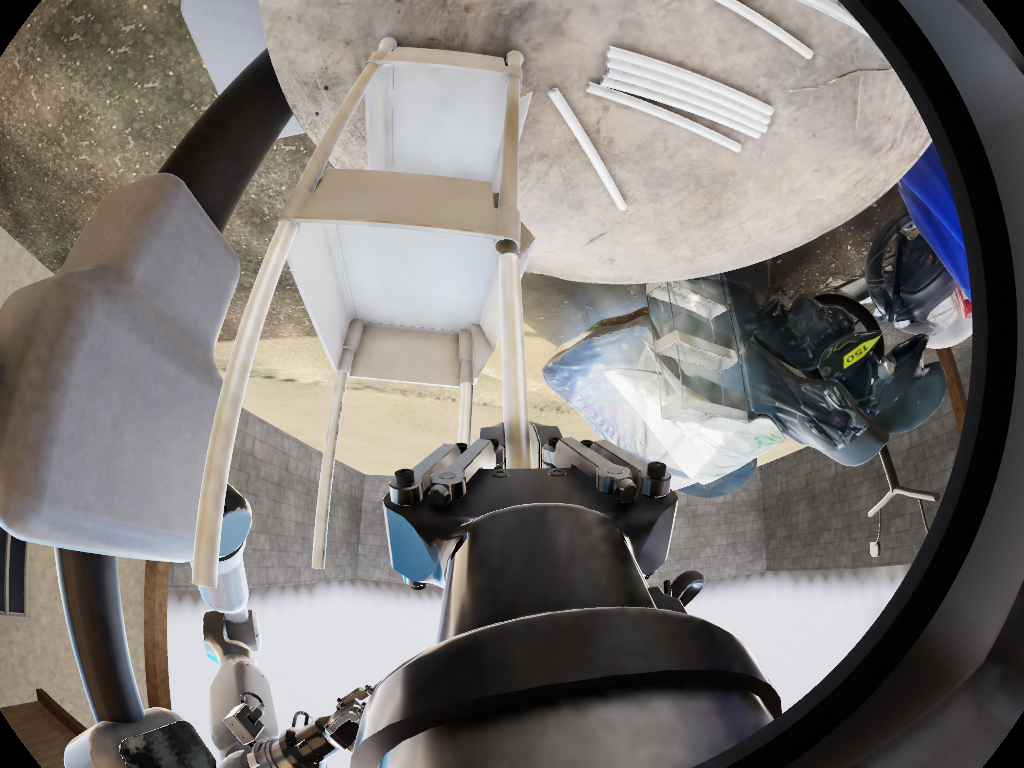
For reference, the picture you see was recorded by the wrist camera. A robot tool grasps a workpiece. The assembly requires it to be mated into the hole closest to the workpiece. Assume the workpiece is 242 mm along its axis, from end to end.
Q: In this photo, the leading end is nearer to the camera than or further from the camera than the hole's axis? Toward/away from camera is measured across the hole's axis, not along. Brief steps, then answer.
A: Leading end at [509, 259], hole at [506, 246]
Gap along the axis ≈ 3.1 mm
Pushed straight in, it lands at [509, 255]
Its miss has a component of 9.2 px further from the camera
Scale that way ≈ 0.94 px/mm
Offset = 9.2 / 0.94 = 9.8 mm
Final answer: Further
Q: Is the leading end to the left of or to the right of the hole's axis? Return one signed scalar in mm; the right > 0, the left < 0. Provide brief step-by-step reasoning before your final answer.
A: Leading end at [509, 259], hole at [506, 246]
Gap along the axis ≈ 3.1 mm
Pushed straight in, it lands at [509, 255]
Its miss has a component of 3.0 px to the right
Scale that way ≈ 1.47 px/mm
Offset = 3.0 / 1.47 = 2.0 mm
Final answer: 2.0
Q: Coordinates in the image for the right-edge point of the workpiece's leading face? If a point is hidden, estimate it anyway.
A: [519, 259]
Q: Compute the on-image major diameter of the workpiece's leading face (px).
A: 21
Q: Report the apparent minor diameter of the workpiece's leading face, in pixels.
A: 13
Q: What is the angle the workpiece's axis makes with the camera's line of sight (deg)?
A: 50
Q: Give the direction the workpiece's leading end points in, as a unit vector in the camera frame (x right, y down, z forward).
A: [-0.04, -0.92, 0.40]
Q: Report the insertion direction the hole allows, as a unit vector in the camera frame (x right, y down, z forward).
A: [0.02, -0.92, 0.38]
